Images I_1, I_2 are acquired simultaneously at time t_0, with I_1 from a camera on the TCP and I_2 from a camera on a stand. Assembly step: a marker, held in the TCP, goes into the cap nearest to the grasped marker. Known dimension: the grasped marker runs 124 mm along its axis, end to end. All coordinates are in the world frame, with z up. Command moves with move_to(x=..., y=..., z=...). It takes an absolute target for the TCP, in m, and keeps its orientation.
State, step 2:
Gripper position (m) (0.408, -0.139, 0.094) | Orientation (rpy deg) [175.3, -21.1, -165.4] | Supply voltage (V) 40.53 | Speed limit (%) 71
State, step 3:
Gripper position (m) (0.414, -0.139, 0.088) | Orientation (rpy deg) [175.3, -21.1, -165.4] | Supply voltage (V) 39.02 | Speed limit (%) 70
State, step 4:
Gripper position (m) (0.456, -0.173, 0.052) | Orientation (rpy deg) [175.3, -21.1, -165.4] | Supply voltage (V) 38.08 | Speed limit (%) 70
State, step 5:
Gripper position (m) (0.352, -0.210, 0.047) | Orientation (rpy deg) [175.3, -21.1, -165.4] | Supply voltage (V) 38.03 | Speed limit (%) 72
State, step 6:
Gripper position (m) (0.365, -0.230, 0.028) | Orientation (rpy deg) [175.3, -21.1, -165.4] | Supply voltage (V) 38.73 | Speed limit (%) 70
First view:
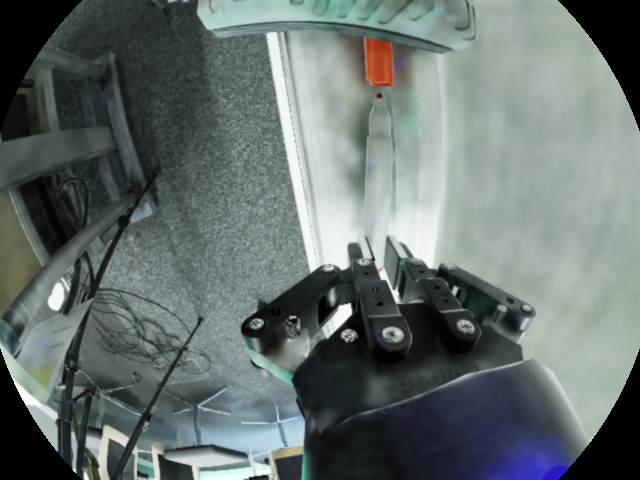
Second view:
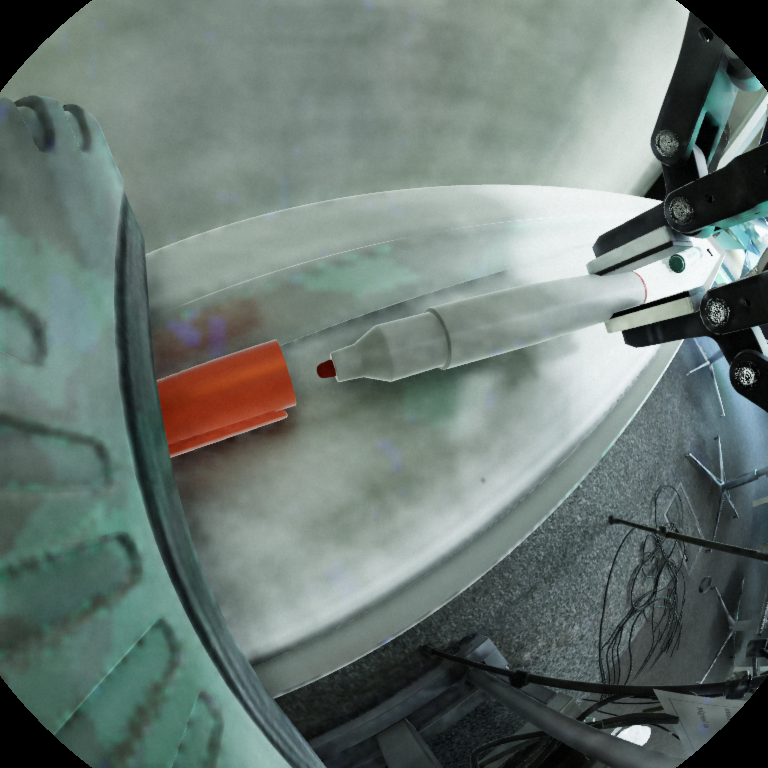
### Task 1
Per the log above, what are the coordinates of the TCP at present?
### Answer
(0.365, -0.230, 0.028)
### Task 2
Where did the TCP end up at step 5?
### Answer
(0.352, -0.210, 0.047)
